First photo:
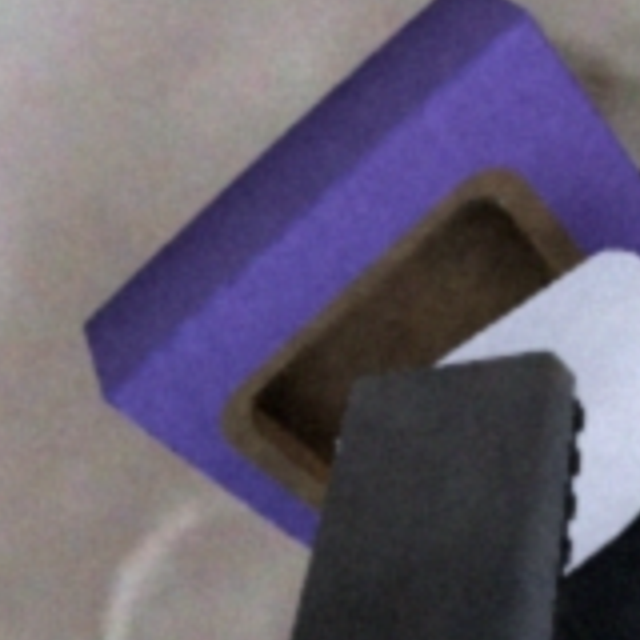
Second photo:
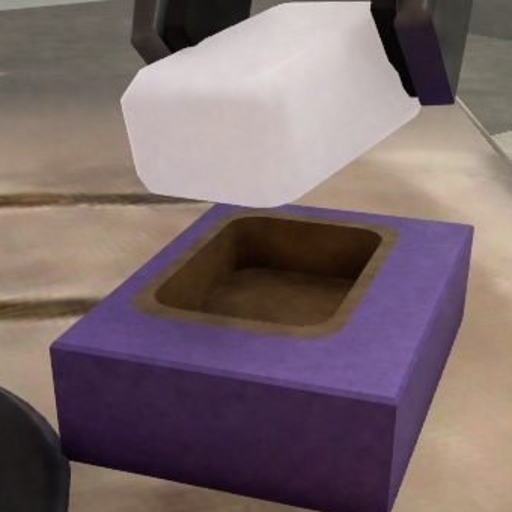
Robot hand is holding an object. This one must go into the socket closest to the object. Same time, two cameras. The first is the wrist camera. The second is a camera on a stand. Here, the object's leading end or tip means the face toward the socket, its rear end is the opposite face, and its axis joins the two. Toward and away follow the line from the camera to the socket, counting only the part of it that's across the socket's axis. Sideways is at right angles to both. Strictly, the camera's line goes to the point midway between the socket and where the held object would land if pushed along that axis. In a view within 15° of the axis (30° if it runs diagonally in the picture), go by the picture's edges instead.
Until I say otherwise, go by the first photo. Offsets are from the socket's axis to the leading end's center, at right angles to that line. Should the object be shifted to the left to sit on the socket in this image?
Yes
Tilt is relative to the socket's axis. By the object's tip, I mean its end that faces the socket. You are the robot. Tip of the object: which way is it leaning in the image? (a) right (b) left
b
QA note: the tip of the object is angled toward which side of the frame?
Left
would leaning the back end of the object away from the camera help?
no
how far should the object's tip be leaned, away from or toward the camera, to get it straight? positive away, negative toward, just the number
+7°
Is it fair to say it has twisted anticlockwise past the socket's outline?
No
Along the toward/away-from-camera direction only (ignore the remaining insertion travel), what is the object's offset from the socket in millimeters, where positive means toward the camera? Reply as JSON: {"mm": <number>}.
{"mm": 3.4}
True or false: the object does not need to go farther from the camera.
False
